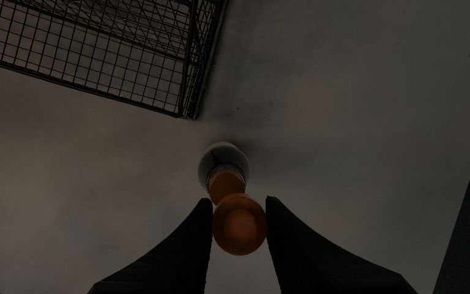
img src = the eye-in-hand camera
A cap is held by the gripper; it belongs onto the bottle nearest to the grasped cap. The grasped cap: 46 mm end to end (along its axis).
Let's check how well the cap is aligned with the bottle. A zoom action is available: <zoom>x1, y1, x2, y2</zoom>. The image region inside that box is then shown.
<zoom>170, 104, 360, 294</zoom>
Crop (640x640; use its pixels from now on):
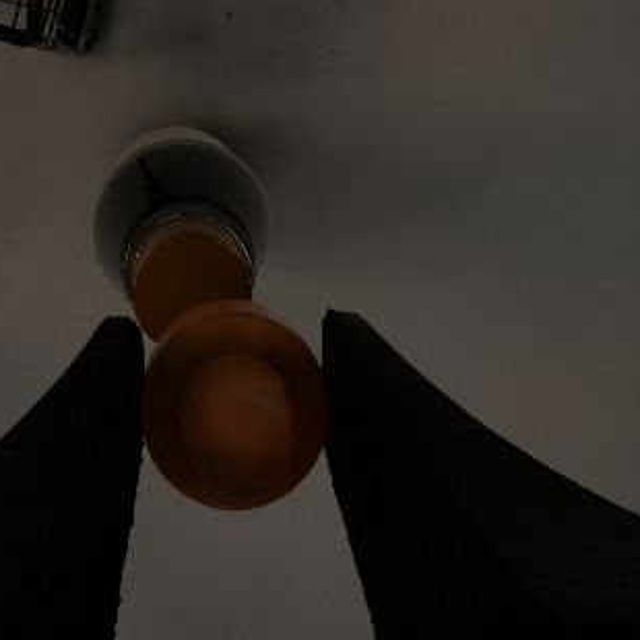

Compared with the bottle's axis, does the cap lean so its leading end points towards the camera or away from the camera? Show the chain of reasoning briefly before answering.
If it were straight, the cap would be seen about 25° from end-on
It's seen about 10° from end-on
Its rear end leans 25 - 10 = 15° towards the camera, so its leading end points away from the camera
=> Away

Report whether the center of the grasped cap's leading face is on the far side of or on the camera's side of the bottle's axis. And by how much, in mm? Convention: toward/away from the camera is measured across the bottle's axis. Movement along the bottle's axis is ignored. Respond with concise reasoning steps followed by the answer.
Leading end at [230, 386], bottle at [193, 296]
Gap along the axis ≈ 20.9 mm
Pushed straight on, it lands at [220, 344]
Its miss has a component of 52.4 px away from the camera
Scale that way ≈ 4.59 px/mm
Offset = 52.4 / 4.59 = 11.4 mm
=> 11.4 mm to the far side

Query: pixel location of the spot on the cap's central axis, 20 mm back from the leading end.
[235, 410]

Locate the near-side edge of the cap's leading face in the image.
[213, 300]

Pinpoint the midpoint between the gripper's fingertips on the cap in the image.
[232, 361]

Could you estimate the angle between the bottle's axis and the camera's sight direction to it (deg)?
17

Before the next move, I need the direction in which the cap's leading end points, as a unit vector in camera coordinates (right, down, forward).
[-0.02, 0.16, 0.99]

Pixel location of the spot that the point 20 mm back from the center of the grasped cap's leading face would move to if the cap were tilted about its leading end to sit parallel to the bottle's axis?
[244, 443]
